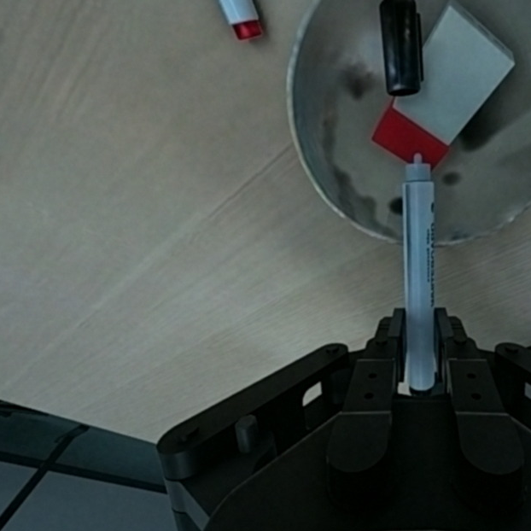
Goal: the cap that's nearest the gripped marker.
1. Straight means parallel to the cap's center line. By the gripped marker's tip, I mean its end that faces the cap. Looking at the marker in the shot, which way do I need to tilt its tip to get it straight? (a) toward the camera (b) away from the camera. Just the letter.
a

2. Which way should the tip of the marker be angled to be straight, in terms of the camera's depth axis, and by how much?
Toward the camera, 6.6°

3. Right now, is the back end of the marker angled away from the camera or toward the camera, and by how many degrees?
Toward the camera, 6.6 degrees

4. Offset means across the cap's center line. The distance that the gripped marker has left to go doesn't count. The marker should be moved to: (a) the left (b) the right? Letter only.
a

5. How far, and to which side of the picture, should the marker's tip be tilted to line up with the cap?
3.1° to the left
